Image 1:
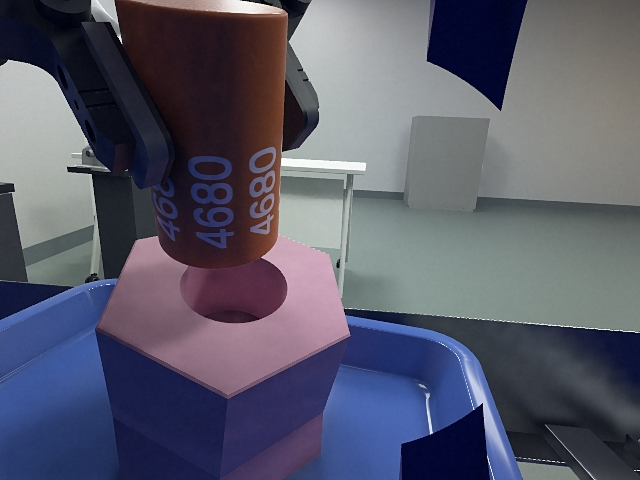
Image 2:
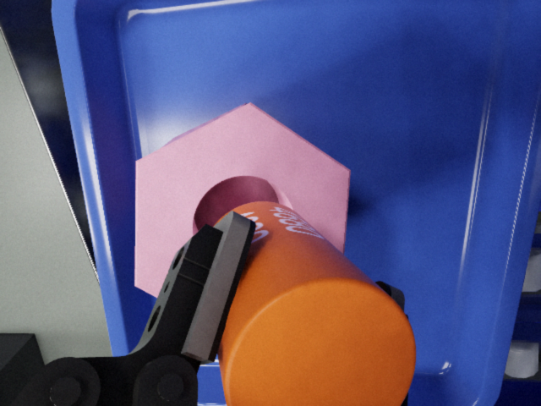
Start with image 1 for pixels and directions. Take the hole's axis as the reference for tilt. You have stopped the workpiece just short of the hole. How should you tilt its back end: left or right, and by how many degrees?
Right, 6°

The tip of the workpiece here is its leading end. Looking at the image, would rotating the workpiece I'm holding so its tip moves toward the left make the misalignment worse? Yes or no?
No

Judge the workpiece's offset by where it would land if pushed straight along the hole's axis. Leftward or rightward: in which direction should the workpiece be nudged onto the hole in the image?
Rightward

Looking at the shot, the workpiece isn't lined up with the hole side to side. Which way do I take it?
Right

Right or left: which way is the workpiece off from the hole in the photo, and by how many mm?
Left, 7 mm
